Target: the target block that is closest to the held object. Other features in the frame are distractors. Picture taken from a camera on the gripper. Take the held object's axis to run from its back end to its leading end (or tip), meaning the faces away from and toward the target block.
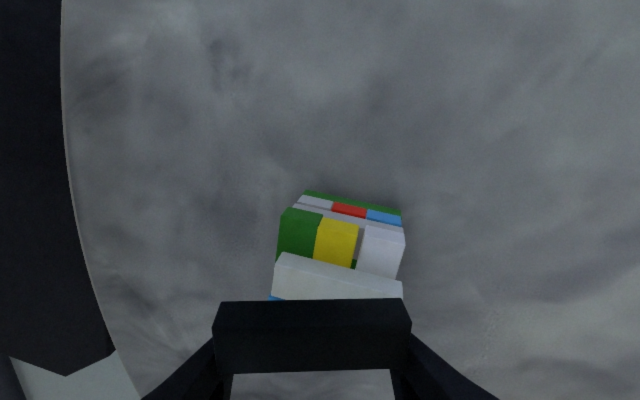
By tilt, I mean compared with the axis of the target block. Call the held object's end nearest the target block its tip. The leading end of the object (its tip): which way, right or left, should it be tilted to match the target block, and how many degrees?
Right, 14°

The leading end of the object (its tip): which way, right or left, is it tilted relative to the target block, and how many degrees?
Left, 14°

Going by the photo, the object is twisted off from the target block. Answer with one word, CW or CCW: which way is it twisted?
CCW

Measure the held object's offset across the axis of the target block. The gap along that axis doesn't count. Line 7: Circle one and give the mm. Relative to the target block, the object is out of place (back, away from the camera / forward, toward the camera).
Back, away from the camera, 2 mm
